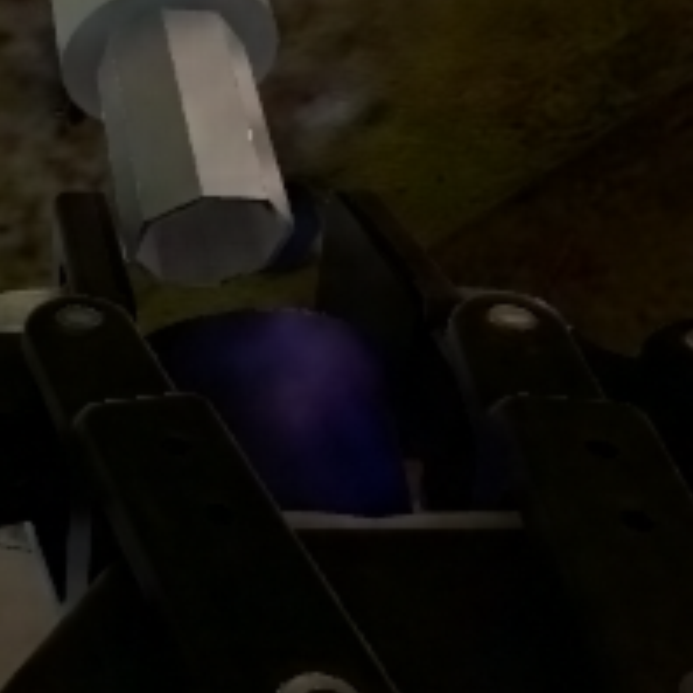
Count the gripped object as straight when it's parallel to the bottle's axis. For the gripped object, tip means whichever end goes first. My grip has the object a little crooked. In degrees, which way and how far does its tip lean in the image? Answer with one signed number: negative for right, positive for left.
-4.1°

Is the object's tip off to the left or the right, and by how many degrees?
The right, 4.1°
